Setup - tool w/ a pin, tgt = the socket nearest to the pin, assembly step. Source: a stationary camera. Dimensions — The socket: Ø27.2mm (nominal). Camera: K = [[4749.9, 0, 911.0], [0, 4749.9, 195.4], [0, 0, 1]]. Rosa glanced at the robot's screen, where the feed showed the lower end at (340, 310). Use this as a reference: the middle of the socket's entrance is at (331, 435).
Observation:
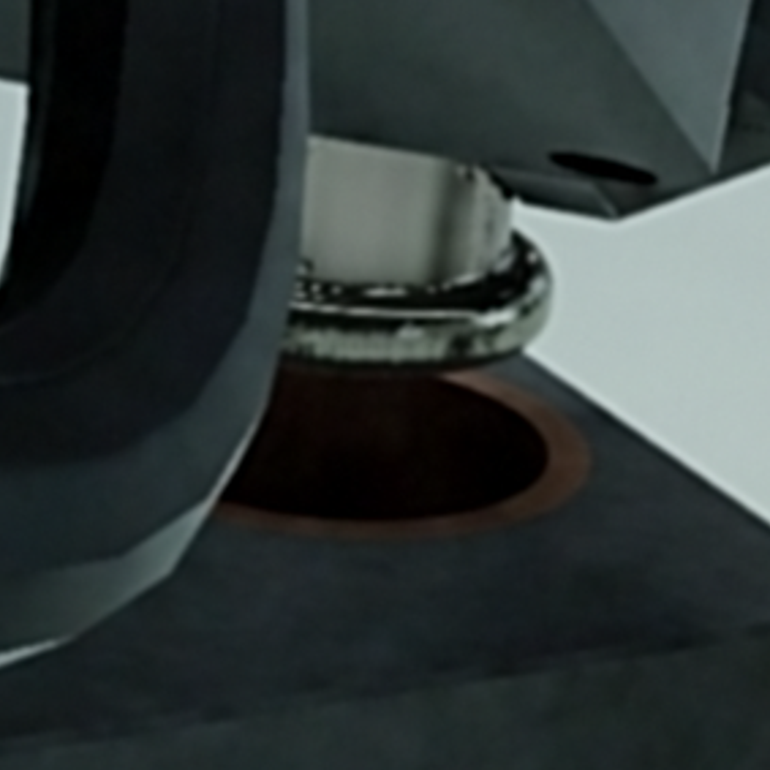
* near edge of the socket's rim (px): (323, 518)
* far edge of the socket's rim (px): (339, 359)
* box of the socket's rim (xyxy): [112, 356, 548, 520]
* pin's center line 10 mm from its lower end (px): (355, 156)
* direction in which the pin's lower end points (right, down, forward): [-0.13, 0.95, 0.30]
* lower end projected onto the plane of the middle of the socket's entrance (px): (326, 448)
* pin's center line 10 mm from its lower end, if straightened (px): (355, 156)
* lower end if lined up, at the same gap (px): (345, 299)
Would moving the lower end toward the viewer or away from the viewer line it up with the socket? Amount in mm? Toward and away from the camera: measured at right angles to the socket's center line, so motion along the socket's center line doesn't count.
2.2 mm away
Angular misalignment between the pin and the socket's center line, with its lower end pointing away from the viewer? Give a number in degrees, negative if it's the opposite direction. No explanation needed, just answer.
0
